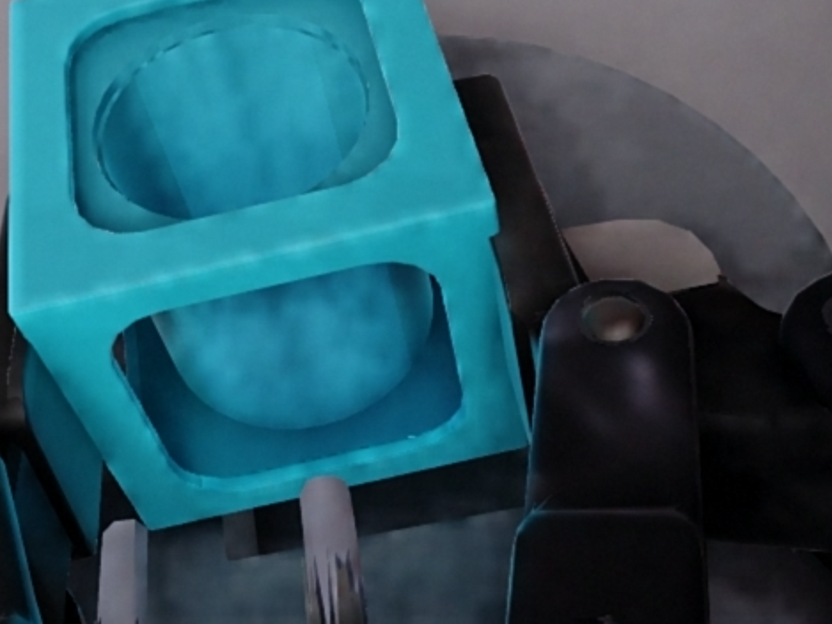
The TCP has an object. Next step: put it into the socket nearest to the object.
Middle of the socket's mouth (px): [385, 355]
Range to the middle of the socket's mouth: 16.6 cm
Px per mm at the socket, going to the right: 7.8
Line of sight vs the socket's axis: 32 deg
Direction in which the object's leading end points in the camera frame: [0.18, 0.67, 0.71]
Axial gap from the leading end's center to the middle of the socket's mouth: 0.61 cm
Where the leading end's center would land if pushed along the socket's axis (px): [314, 356]
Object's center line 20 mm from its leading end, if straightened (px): [277, 237]
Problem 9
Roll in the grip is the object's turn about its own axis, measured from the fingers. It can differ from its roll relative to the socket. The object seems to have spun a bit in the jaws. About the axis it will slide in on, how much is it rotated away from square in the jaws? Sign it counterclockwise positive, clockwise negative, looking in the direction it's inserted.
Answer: 2°
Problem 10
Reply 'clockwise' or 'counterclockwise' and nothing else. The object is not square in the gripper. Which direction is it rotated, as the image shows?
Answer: counterclockwise
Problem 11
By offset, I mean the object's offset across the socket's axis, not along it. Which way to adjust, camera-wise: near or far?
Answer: Near.
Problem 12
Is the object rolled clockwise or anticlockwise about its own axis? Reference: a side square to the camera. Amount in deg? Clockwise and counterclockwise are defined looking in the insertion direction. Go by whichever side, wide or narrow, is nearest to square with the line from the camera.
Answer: 7 deg clockwise
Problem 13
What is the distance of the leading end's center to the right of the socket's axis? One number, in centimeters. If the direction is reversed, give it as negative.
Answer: -0.89
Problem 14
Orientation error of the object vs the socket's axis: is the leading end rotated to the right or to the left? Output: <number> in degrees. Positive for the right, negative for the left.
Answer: 1
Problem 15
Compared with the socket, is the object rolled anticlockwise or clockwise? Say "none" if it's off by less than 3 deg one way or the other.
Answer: none
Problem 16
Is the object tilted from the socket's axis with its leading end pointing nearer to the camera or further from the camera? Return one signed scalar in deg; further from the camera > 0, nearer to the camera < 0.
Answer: -1
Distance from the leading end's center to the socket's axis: 0.93 cm
